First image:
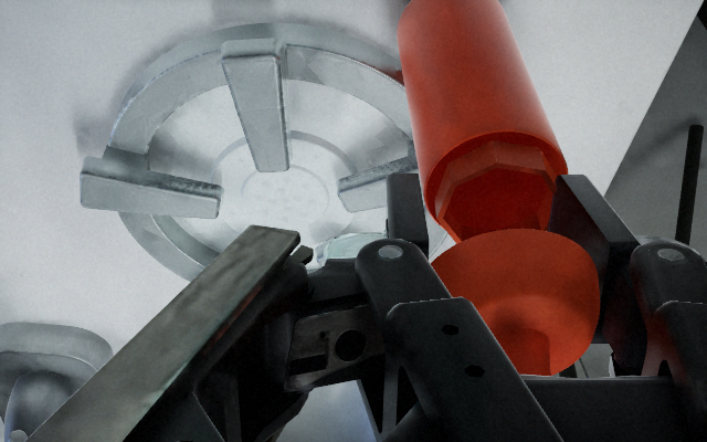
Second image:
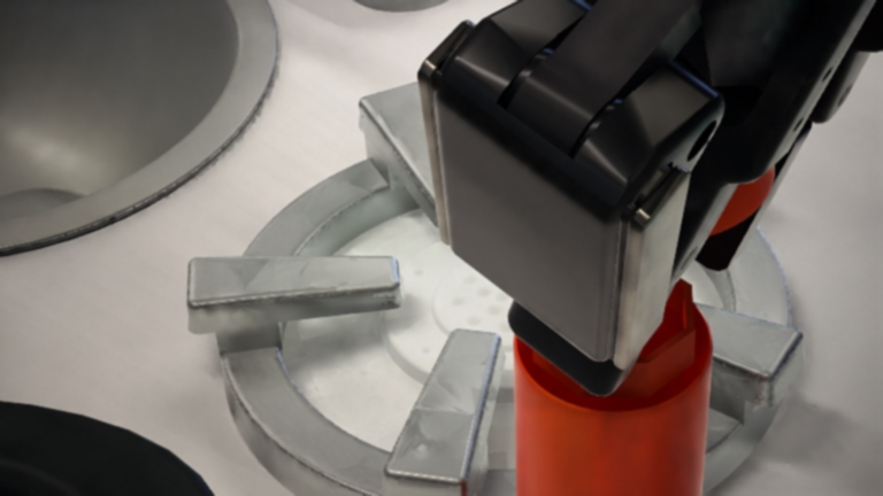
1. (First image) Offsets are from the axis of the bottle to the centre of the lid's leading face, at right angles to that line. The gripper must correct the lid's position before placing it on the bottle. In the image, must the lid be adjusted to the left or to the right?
To the right
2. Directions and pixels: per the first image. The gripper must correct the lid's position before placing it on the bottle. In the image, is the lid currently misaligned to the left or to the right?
To the left
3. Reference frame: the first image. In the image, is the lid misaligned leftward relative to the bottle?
Yes
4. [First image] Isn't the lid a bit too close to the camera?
Yes
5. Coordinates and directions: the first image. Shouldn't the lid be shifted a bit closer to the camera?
No
